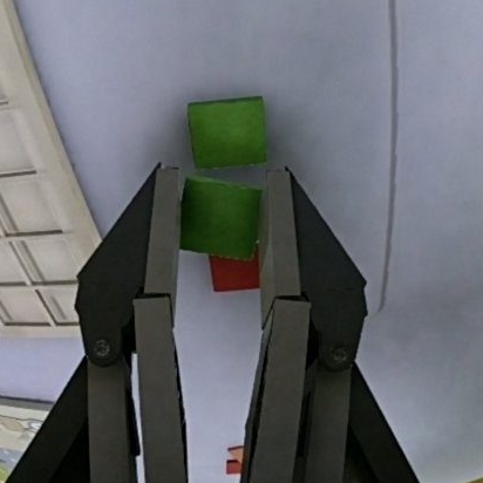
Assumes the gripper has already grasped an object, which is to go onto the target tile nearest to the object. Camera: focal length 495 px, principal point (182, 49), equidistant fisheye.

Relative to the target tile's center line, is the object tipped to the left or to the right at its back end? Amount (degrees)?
0 deg
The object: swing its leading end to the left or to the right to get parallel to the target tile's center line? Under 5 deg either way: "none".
none
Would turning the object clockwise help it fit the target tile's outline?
No.
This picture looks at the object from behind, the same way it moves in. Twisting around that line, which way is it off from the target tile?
Clockwise.
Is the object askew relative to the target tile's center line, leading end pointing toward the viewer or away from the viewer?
away
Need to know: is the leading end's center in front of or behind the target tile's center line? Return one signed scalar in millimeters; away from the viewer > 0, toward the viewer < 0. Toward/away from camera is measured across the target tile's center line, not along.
13.3
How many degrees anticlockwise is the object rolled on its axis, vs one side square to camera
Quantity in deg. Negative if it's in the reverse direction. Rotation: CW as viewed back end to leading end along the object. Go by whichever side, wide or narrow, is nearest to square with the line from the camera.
-13
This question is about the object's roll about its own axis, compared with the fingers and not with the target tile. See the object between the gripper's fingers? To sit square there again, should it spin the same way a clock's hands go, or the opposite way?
It should spin the opposite way to a clock's hands, by 10°.
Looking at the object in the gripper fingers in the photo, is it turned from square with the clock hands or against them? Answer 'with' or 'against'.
with
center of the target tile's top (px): (228, 136)
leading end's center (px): (220, 217)
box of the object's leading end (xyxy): [172, 173, 270, 255]
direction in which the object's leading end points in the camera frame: [0.05, -0.20, 0.98]
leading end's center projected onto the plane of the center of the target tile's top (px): (218, 169)
